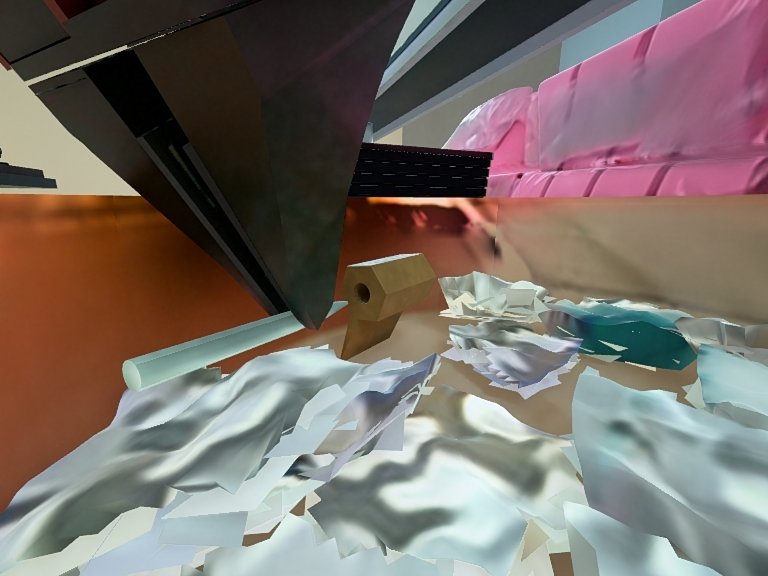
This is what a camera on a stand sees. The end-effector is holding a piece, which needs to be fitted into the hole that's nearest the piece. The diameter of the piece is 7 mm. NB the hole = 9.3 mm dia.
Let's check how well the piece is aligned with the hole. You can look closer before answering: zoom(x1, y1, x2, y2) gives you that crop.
zoom(300, 240, 400, 340)
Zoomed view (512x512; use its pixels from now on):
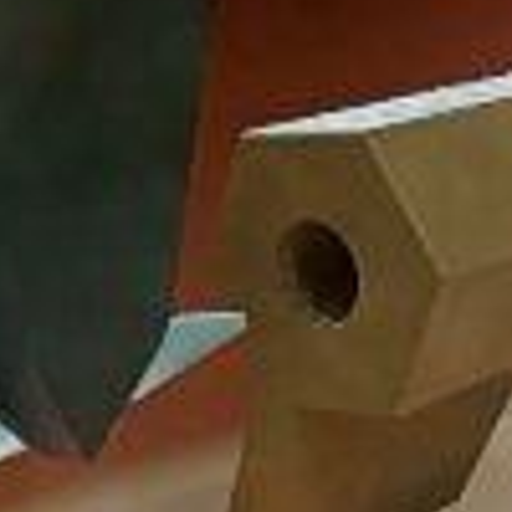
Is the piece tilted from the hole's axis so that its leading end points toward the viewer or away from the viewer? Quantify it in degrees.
10° away
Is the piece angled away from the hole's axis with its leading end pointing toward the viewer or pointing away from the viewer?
away
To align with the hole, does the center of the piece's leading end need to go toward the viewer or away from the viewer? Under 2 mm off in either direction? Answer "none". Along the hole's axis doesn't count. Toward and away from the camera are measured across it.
none
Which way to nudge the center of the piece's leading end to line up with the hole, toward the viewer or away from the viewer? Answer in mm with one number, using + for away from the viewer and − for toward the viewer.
0.2
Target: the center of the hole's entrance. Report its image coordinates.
(315, 274)
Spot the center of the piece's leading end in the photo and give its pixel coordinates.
(238, 321)
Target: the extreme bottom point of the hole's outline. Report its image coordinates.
(333, 327)
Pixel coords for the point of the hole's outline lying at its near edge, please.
(355, 261)
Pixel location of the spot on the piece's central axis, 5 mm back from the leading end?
(201, 334)
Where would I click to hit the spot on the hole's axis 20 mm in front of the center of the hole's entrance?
(139, 330)
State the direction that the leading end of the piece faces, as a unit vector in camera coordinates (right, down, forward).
[0.47, -0.16, 0.87]
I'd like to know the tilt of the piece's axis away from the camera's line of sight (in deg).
37
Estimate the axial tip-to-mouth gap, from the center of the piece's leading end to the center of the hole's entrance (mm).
10.2
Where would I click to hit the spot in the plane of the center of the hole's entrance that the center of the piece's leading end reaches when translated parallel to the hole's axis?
(323, 292)
